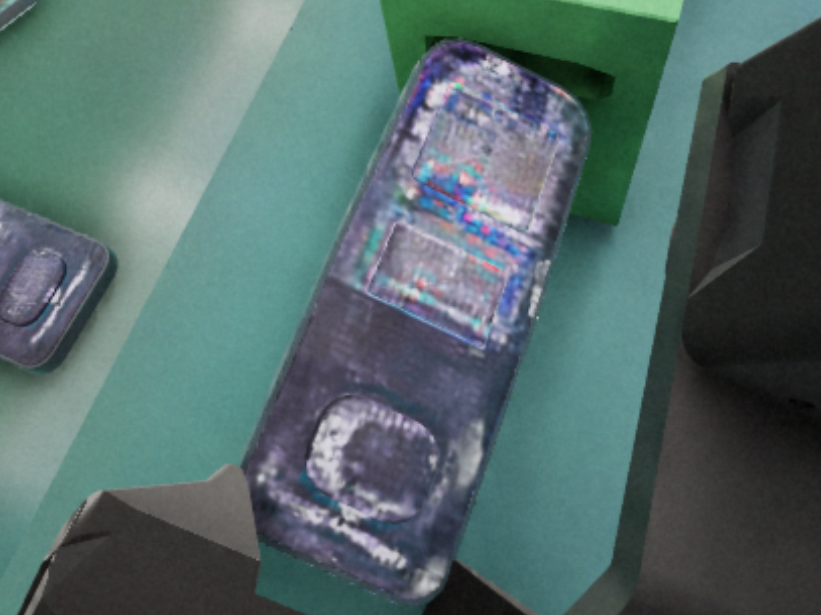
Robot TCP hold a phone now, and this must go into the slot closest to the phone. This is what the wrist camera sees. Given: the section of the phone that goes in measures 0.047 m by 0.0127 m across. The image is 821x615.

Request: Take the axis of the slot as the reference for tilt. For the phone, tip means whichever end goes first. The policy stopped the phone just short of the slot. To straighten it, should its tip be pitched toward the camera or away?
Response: Its tip should be pitched away from the camera.
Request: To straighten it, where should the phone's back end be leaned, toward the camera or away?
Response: It should be leaned toward the camera.
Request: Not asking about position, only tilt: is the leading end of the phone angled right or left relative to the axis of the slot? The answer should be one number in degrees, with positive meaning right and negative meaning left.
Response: 2
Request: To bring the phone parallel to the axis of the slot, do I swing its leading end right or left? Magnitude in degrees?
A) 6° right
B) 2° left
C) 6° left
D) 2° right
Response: B
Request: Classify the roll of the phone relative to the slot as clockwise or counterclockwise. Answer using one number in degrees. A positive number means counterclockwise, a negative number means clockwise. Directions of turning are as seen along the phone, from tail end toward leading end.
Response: -26
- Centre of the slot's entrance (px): [515, 66]
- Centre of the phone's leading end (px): [514, 70]
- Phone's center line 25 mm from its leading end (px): [480, 157]
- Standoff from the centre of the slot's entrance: 1.6 mm
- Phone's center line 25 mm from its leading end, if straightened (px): [485, 153]
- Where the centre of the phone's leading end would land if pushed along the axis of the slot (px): [515, 65]
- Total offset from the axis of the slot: 0.5 mm
